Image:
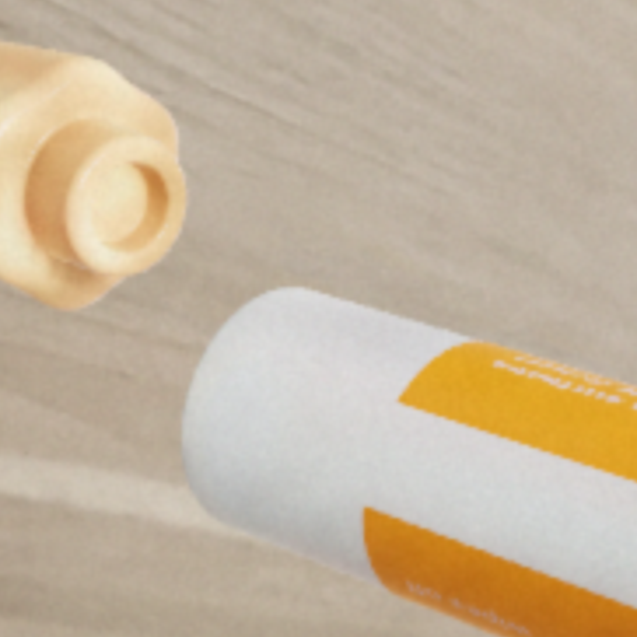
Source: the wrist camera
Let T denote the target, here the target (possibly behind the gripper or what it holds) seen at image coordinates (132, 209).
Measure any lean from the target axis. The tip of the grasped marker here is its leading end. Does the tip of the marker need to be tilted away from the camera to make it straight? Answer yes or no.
yes
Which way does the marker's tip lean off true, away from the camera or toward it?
Toward
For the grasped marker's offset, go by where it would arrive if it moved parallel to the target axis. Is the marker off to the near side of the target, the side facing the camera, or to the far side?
far
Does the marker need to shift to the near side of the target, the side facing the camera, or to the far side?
near
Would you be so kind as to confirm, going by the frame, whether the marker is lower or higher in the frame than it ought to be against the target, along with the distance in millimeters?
Lower, 9.2 mm
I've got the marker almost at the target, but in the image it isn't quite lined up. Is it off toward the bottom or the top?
bottom
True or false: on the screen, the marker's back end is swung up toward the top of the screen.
True
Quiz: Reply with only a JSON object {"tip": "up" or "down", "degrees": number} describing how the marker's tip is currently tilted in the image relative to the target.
{"tip": "down", "degrees": 4.3}
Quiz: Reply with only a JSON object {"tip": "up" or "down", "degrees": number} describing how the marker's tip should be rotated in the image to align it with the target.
{"tip": "up", "degrees": 4.3}
